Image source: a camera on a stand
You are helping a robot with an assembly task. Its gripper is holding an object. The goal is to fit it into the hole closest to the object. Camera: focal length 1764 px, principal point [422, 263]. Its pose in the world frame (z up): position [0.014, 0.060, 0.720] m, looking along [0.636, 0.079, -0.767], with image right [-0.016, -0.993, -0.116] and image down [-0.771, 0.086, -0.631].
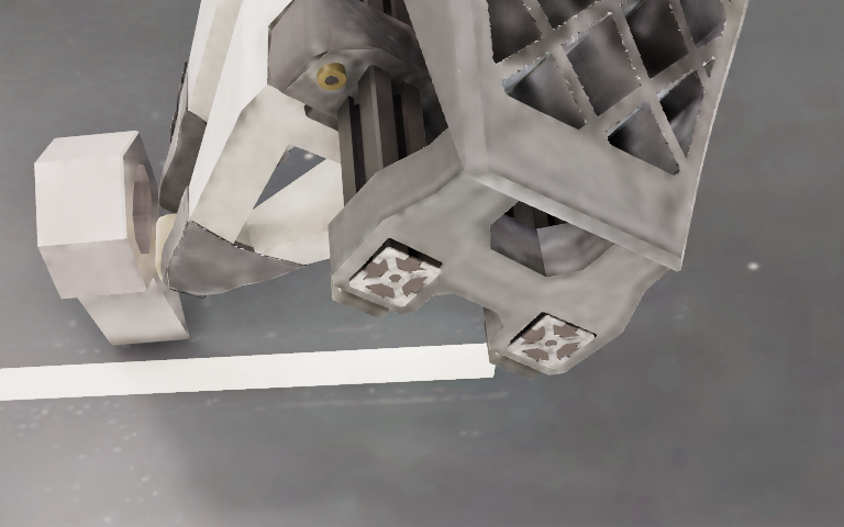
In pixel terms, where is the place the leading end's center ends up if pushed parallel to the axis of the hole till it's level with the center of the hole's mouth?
[150, 250]

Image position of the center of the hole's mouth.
[142, 210]

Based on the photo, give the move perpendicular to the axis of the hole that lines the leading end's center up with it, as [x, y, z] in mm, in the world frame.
[4.2, 0.0, 7.8]

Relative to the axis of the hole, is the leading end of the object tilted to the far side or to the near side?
near side

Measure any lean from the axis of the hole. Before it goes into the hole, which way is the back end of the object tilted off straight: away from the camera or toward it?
The back end is tilted 3° away from the camera.

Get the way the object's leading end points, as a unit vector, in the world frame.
[-0.06, 1.00, 0.01]

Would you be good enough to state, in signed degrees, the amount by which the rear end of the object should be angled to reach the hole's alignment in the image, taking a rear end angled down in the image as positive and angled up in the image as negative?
+3°

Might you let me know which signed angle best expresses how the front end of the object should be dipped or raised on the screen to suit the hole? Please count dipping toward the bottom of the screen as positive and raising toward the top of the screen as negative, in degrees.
-3°

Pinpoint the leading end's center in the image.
[157, 250]

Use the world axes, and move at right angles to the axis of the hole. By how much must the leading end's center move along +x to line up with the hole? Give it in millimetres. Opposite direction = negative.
4.2

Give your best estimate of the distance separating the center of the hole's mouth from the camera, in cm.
36.1 cm

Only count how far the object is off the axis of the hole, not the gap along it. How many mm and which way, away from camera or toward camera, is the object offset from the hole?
3.1 mm away from the camera.

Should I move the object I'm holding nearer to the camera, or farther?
I should move it nearer.

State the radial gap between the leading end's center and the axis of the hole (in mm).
8.9
